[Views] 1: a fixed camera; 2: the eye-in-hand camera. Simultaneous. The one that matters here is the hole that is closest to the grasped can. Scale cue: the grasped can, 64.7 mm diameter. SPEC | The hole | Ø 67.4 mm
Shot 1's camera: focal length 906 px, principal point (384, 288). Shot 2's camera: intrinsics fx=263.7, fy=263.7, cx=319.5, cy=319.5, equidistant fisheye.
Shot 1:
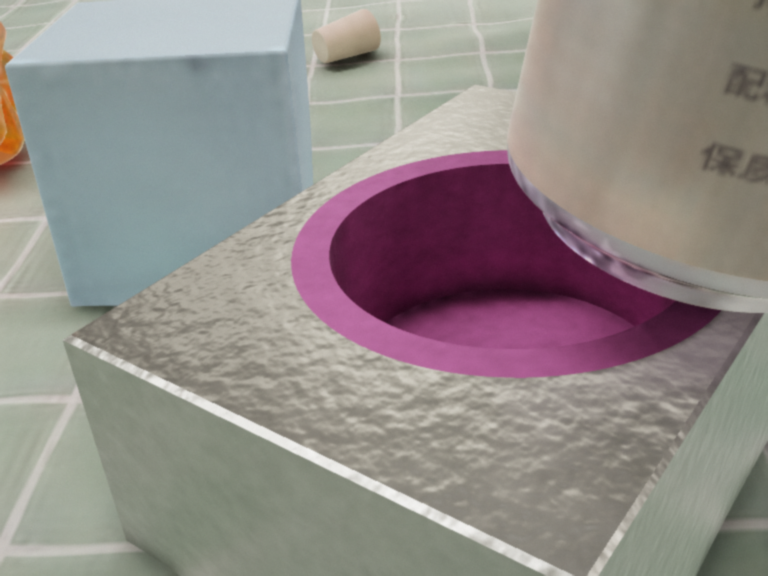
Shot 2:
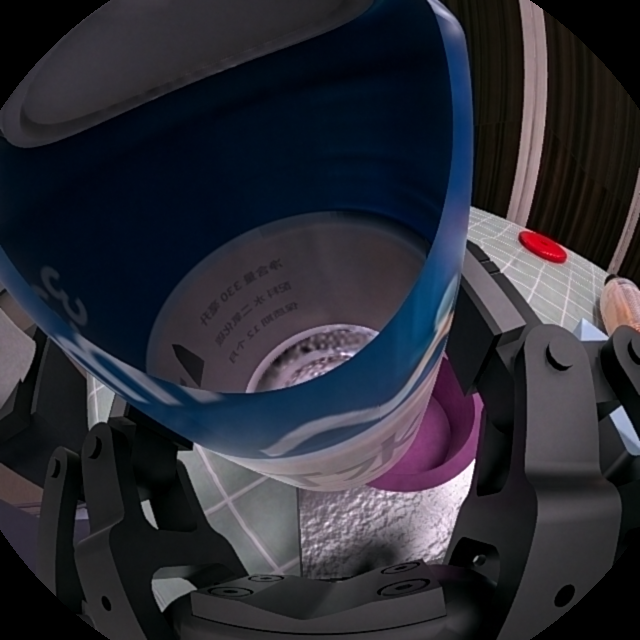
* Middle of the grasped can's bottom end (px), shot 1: (683, 228)
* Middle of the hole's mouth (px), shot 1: (508, 241)
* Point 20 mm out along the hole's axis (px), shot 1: (509, 142)
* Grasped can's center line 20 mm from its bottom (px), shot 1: (723, 118)
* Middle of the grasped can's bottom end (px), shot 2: (333, 408)
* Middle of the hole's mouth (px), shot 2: (403, 398)
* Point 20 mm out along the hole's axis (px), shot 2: (413, 370)
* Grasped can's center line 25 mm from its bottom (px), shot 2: (319, 377)
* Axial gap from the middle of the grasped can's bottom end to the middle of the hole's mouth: 8.4 mm
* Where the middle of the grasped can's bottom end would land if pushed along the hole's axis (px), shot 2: (333, 418)
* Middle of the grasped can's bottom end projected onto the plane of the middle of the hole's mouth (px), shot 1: (678, 270)

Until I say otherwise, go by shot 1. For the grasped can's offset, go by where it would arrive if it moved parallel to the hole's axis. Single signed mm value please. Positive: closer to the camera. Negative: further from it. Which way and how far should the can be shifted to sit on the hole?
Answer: -7.2

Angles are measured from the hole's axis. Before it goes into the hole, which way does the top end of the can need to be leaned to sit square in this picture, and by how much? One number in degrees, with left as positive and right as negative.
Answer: 11°

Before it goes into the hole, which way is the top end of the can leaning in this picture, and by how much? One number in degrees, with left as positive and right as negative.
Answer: -11°

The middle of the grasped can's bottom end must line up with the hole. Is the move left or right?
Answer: Left

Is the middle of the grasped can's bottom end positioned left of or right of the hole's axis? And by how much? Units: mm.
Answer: 30.1 mm right
